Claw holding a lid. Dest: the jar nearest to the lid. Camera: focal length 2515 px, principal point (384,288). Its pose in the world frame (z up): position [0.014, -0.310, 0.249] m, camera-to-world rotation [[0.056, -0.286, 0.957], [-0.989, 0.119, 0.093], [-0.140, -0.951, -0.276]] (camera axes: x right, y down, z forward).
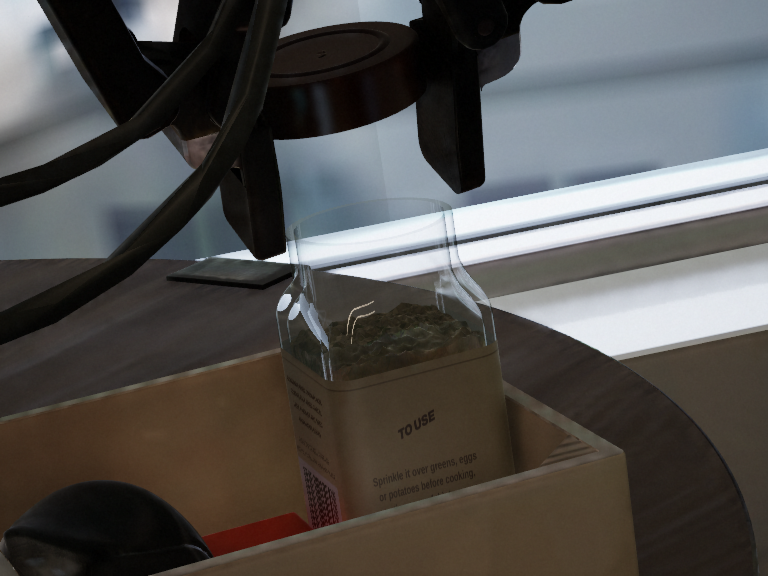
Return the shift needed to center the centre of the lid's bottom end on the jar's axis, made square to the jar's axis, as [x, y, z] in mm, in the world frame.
[-3.3, -4.8, 0.0]

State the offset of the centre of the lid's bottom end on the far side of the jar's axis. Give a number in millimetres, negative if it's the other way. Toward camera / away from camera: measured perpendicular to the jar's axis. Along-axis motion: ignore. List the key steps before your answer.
Bottom at (331,104), jar at (368,221)
Gap along the axis ≈ 27.2 mm
Pushed straight on, it lands at (348,219)
Its miss has a component of 4.1 px to the far side
Scale that way ≈ 1.09 px/mm
Offset = 4.1 / 1.09 = 3.8 mm
Answer: 3.8

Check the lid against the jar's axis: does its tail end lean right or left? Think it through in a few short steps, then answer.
Bottom at (331,104)
10 mm back along its center line: (322,62)
If it were straight, that would be at (325,61)
The difference has a component of 2.8 px left
At about 4.45 px/mm, that's 2.8 / 4.45 = 0.6 mm
Its tail end leans asin(0.6 / 10) = 3° that way, so its bottom points right
Answer: left

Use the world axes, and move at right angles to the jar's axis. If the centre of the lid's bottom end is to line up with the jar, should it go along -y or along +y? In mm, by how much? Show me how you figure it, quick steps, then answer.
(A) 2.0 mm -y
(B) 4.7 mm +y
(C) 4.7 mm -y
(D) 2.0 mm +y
Move right ≈ 4.4 mm, along [0.10, -0.99, 0.00]
Move to the far side ≈ -3.8 mm, along [0.99, 0.10, 0.00]
y: 4.4 × -0.99 + -3.8 × 0.1 = -4.7 mm
Answer: C

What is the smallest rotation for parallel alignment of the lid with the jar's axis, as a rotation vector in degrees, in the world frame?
[3, 6, 0]

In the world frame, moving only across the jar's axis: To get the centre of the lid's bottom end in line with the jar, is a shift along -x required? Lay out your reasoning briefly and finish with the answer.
Move right ≈ 4.4 mm, along [0.10, -0.99, 0.00]
Move to the far side ≈ -3.8 mm, along [0.99, 0.10, 0.00]
x: 4.4 × 0.1 + -3.8 × 0.99 = -3.3 mm
Answer: yes

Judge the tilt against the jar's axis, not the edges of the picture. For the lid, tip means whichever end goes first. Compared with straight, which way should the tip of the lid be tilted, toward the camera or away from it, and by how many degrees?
Toward the camera, 5°

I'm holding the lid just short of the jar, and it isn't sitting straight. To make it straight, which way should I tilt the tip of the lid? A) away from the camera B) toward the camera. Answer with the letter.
B

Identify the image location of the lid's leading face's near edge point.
(336,134)

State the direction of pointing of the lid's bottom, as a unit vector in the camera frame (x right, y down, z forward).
[0.20, 0.91, 0.36]

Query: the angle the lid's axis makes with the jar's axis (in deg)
6
